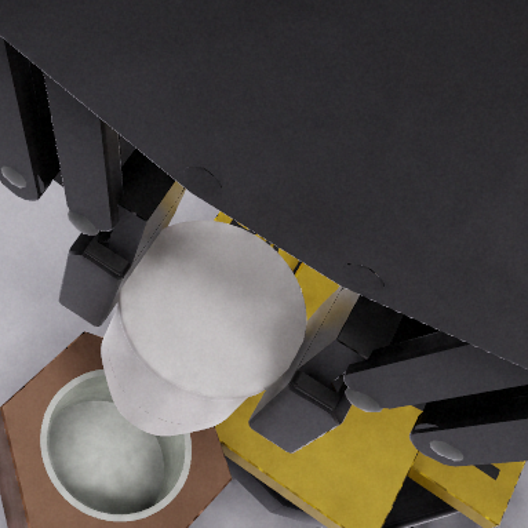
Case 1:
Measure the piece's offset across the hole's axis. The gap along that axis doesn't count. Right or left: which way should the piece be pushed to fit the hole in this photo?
It should be pushed to the left.

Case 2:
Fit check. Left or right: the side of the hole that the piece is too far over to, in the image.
Right

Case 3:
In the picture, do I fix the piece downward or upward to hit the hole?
Fix it downward in the picture.

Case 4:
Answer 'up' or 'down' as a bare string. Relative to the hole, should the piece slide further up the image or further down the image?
down
